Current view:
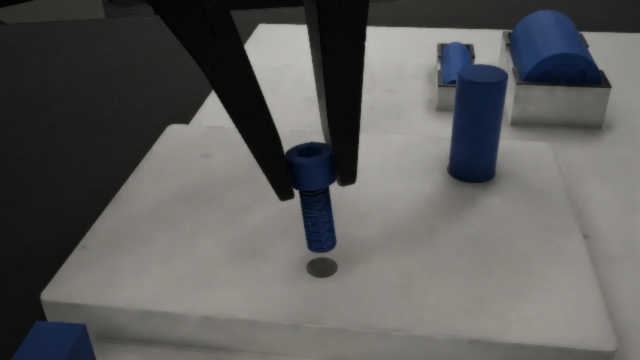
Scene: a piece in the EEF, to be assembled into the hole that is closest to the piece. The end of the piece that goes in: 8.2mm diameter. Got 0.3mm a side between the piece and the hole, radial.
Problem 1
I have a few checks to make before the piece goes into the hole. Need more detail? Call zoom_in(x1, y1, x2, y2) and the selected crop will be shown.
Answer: zoom_in(220, 150, 430, 360)
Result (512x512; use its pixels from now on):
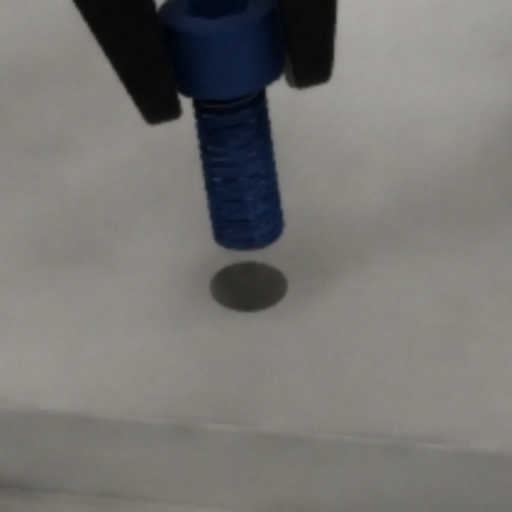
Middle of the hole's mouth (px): (248, 285)
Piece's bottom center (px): (249, 233)
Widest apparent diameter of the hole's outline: 76 px
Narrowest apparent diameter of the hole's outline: 49 px
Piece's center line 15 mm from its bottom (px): (232, 118)
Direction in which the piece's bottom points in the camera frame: [0.12, 0.88, 0.46]
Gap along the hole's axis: 9.0 mm
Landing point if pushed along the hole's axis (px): (251, 295)
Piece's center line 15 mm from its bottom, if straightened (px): (246, 123)

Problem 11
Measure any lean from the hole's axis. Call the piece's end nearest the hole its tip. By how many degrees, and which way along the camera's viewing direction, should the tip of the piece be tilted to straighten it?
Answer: 4° away from the camera

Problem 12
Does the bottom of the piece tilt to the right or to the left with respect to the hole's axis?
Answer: Right

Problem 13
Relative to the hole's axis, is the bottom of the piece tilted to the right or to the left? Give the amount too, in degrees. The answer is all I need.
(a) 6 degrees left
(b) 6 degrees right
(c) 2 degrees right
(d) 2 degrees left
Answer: b

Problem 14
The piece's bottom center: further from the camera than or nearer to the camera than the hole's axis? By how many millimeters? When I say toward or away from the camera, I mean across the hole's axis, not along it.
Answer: Nearer, 1.8 mm

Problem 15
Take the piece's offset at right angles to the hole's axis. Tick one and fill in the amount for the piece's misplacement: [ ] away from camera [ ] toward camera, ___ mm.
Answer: Toward camera, 1.8 mm
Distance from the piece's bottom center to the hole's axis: 1.8 mm
